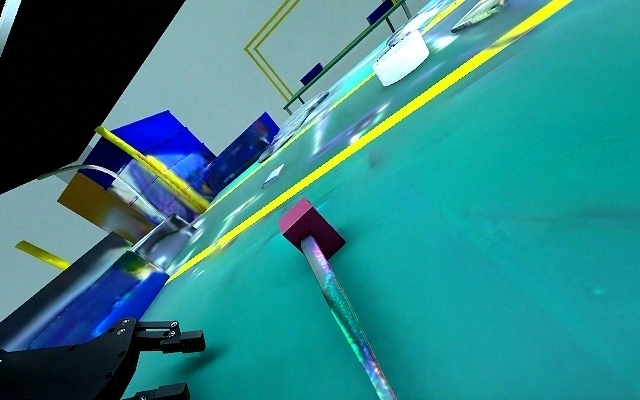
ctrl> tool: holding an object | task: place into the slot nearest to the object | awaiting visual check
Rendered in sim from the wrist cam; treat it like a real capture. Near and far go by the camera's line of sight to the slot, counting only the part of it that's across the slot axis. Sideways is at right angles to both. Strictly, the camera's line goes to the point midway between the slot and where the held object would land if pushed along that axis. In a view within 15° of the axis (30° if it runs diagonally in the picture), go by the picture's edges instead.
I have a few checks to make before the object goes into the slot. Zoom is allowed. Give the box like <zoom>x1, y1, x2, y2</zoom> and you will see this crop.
<zoom>260, 190, 360, 290</zoom>
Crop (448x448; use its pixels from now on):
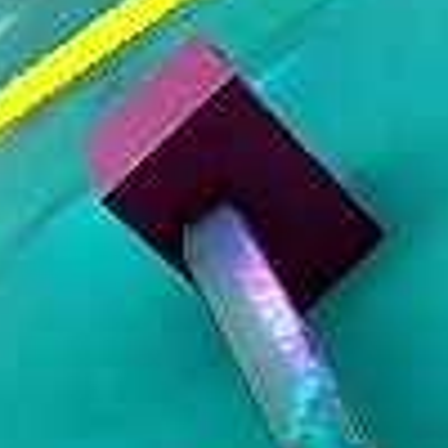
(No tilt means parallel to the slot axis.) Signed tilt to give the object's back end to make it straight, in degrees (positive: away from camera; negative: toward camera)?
-2°
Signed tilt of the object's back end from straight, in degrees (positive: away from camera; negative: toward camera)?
+2°
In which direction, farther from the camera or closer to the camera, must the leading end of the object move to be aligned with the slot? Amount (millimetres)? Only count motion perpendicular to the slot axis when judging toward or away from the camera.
Closer, 1.5 mm
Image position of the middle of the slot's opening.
[199, 208]
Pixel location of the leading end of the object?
[203, 218]
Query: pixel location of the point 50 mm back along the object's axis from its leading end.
[288, 382]
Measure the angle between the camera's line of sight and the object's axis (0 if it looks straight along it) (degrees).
31°
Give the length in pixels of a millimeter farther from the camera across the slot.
4.8
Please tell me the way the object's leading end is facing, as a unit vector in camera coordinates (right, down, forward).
[-0.30, -0.32, 0.90]
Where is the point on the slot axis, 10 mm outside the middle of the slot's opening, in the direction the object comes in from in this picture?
[212, 232]
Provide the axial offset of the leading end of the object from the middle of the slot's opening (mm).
1.2 mm
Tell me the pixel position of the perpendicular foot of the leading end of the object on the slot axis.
[201, 211]
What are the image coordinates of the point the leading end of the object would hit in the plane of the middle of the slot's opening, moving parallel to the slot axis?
[202, 215]
